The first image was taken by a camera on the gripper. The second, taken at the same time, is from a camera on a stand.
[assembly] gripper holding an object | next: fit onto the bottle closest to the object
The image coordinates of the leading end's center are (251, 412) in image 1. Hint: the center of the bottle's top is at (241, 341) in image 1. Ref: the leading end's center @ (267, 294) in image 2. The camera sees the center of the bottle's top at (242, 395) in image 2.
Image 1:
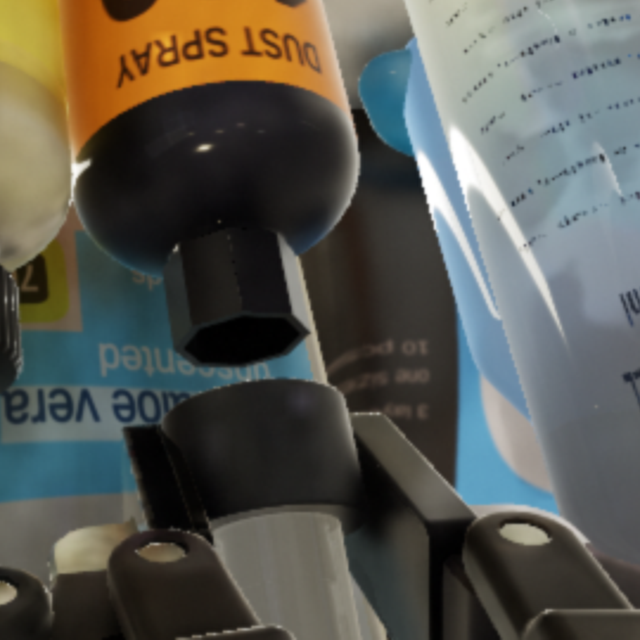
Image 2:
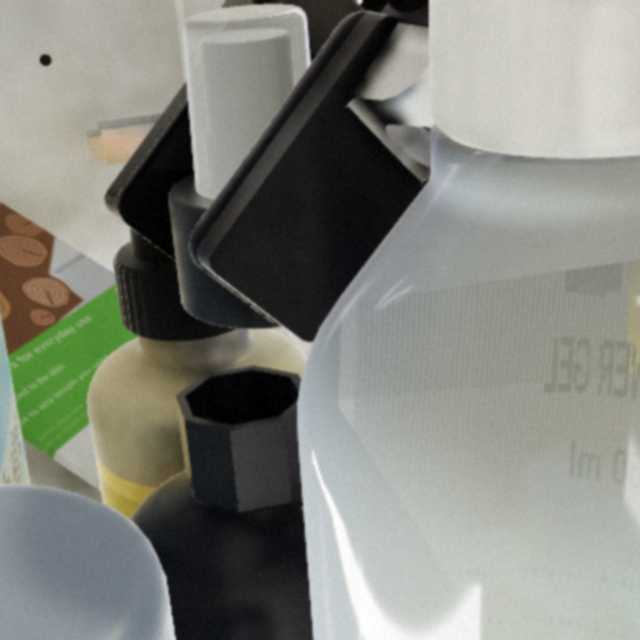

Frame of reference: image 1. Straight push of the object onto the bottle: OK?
Not yet. Shift the object 6.8 mm away from the camera. Then push it straight on.
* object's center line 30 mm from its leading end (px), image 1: (290, 630)
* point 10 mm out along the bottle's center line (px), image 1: (252, 402)
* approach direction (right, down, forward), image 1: [-0.07, -0.87, 0.49]
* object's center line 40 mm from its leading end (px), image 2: (243, 13)
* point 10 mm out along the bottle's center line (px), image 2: (236, 335)
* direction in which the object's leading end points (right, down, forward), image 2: [0.10, 0.89, 0.44]
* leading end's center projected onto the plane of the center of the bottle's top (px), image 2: (274, 379)
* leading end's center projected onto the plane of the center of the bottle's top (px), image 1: (235, 323)

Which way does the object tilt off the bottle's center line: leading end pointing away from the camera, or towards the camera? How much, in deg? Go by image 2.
away, 1°

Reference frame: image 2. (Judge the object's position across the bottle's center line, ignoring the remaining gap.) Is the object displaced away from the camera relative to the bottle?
Yes

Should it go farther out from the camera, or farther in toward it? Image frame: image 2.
Farther in toward the camera, 4.5 mm.
